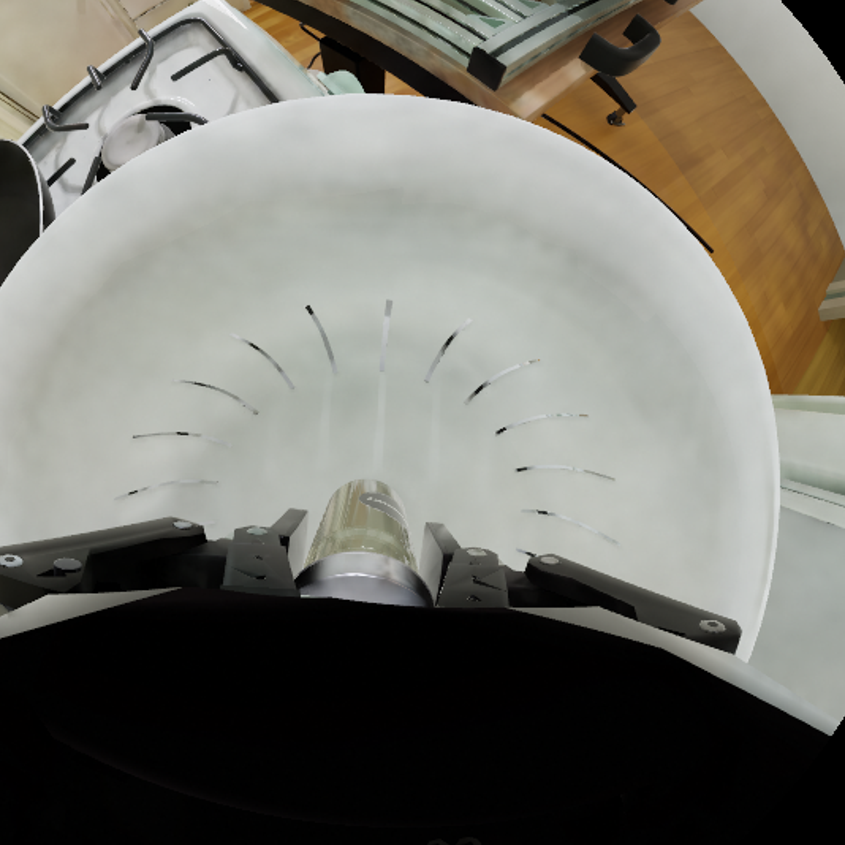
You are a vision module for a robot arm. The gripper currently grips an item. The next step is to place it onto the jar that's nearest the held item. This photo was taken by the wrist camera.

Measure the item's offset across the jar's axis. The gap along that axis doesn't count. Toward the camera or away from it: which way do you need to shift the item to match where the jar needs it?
Away
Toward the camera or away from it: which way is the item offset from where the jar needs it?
Toward
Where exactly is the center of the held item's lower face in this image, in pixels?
(358, 617)
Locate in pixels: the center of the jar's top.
(358, 598)
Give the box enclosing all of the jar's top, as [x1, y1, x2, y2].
[302, 547, 416, 642]
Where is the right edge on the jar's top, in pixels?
(416, 601)
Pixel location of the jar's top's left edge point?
(301, 592)
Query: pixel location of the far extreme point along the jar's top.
(354, 642)
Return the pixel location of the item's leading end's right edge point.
(433, 620)
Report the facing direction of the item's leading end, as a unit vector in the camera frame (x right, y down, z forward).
[0.06, -0.06, 1.00]
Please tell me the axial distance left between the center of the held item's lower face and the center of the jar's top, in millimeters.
19.1 mm
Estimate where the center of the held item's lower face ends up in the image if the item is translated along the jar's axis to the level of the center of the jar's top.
(360, 587)
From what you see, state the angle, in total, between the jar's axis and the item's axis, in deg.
1.0 degrees
